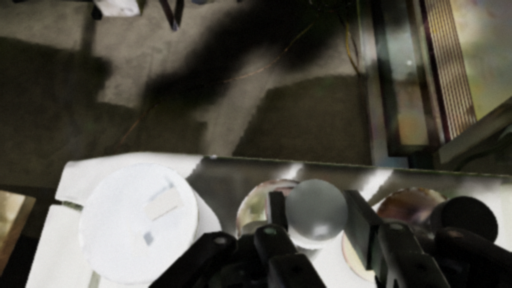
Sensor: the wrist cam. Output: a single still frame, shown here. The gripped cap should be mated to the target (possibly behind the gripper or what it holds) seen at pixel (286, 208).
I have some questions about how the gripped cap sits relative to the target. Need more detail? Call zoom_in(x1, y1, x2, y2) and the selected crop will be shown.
zoom_in(210, 130, 360, 280)
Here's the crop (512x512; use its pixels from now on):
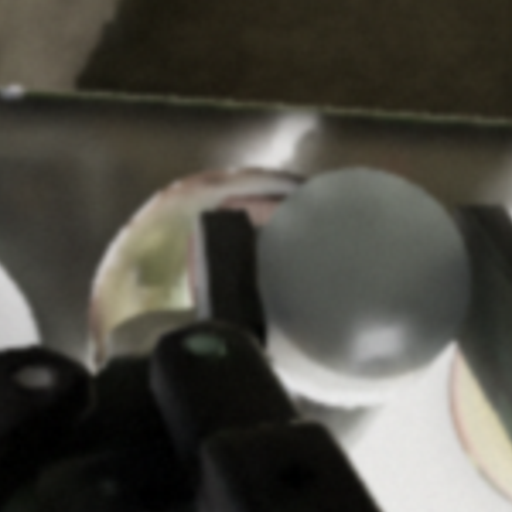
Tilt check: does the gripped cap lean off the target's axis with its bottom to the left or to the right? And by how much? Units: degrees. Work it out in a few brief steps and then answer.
Bottom at [343, 302]
20 mm back along its center line: [368, 268]
If it were straight, that would be at [361, 279]
The difference has a component of 7.1 px to the right
At about 7.35 px/mm, that's 7.1 / 7.35 = 1.0 mm
Its upper end leans asin(1.0 / 20) = 3° that way, so its bottom points to the left
Final answer: 3 degrees left
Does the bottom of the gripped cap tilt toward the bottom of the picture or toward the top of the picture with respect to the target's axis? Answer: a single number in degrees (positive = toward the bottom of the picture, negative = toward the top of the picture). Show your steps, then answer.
Bottom at [343, 302]
20 mm back along its center line: [368, 268]
If it were straight, that would be at [361, 279]
The difference has a component of 10.8 px toward the top of the picture
At about 7.36 px/mm, that's 10.8 / 7.36 = 1.5 mm
Its upper end leans asin(1.5 / 20) = 4° that way, so its bottom points toward the bottom of the picture
Final answer: +4
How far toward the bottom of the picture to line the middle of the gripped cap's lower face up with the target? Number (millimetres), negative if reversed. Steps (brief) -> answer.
Bottom at [343, 302], target at [261, 266]
Gap along the axis ≈ 7.3 mm
Pushed straight on, it lands at [338, 309]
Its miss has a component of 43.6 px toward the bottom of the picture
Scale that way ≈ 6.31 px/mm
Offset = 43.6 / 6.31 = 6.9 mm
Final answer: -6.9
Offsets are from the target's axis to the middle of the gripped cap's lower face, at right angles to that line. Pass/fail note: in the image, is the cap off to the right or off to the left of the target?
Off to the right
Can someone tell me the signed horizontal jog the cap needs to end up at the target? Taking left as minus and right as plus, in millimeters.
-11.9 mm
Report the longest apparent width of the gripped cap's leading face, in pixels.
208
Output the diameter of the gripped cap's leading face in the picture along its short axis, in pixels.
193
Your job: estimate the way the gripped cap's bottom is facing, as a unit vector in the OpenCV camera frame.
[-0.02, 0.43, 0.90]
